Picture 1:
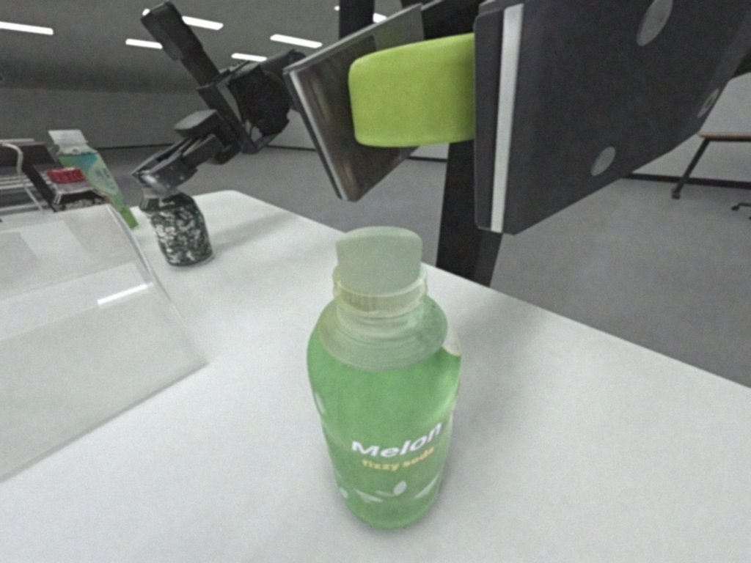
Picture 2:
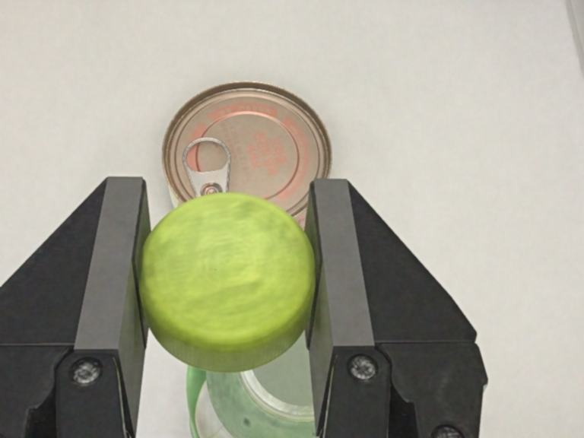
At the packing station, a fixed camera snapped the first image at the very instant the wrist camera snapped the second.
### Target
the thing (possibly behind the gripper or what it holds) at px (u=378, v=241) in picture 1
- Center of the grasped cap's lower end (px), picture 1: [433, 127]
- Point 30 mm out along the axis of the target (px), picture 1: [375, 124]
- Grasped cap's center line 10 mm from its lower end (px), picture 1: [434, 60]
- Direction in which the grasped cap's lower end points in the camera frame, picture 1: [0.12, 0.78, 0.62]
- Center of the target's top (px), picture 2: [307, 338]
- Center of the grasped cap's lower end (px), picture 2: [228, 291]
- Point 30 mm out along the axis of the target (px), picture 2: [322, 298]
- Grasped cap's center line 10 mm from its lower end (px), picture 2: [227, 266]
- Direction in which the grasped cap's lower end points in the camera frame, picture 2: [-0.06, 0.52, 0.85]
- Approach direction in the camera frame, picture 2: [-0.06, 0.40, 0.91]
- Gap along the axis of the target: 29.2 mm
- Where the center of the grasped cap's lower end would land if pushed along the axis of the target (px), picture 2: [231, 332]
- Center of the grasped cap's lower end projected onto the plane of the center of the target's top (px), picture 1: [422, 259]

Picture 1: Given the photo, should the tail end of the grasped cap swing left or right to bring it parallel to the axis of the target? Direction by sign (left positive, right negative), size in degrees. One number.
-5

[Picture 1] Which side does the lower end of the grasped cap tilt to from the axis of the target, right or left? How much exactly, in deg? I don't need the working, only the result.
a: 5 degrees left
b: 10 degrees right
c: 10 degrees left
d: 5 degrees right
d

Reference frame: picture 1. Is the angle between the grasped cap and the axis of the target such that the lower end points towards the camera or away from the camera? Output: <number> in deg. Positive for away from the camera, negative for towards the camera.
+6

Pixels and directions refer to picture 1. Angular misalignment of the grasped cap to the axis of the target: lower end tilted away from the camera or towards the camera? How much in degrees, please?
6 degrees away

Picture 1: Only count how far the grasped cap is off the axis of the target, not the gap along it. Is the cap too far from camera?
No

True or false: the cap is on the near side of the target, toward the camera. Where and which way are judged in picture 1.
True

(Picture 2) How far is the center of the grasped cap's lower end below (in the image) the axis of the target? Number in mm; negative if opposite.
-1.1

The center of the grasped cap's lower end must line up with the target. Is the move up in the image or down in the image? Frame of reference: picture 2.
Down
